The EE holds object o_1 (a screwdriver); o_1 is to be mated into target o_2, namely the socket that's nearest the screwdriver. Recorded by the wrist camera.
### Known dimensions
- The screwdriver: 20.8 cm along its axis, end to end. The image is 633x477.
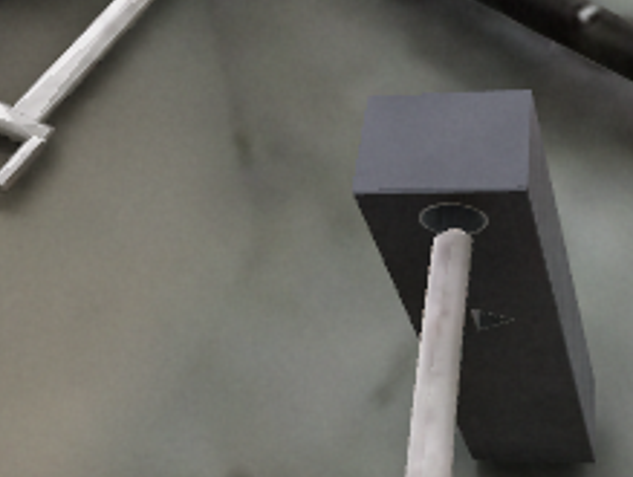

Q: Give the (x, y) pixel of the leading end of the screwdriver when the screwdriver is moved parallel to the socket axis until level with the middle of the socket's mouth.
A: x=458, y=183
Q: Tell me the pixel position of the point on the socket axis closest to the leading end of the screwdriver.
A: x=448, y=269
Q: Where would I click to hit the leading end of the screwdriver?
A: x=453, y=234
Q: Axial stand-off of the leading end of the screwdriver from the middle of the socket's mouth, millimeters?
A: 8 mm
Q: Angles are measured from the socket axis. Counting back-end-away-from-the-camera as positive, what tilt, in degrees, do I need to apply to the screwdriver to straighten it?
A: -2.6 degrees
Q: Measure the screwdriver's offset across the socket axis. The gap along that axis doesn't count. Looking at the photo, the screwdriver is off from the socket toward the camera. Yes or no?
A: Yes
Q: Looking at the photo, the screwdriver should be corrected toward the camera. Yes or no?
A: No
